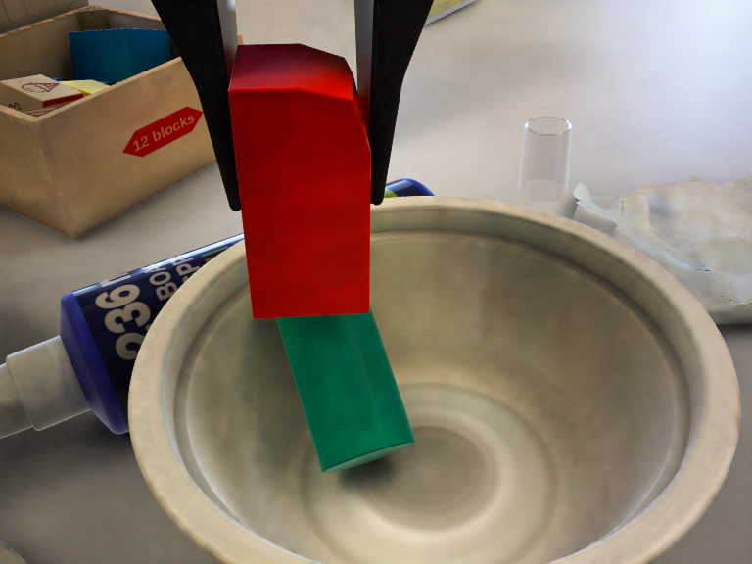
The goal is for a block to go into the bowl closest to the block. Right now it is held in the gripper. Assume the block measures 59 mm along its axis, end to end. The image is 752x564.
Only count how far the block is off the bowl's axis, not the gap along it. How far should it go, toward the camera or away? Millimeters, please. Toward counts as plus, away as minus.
+9 mm

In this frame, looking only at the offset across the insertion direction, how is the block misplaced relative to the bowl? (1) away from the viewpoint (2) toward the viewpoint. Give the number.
1

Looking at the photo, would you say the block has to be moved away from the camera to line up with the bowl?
No

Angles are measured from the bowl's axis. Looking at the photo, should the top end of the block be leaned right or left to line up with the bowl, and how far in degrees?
Left, 3°

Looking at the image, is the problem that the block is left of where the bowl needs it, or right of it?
It's left of it.

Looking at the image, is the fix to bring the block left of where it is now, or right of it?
The fix is to bring it right.
